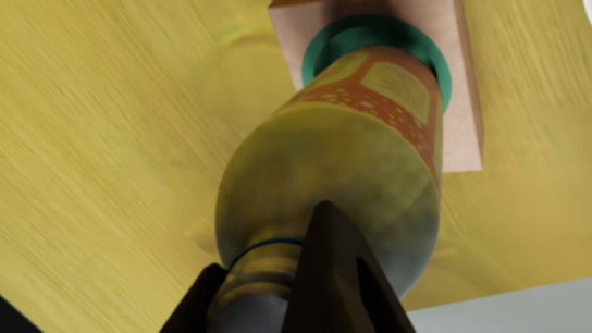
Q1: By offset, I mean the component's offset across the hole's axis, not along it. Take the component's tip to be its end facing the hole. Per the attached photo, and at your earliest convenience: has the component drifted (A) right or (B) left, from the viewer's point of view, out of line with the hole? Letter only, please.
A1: A

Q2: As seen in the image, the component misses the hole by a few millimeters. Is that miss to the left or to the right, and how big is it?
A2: To the right, 6.0 mm

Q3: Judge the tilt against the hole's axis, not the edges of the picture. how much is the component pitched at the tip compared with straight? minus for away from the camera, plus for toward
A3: -21°
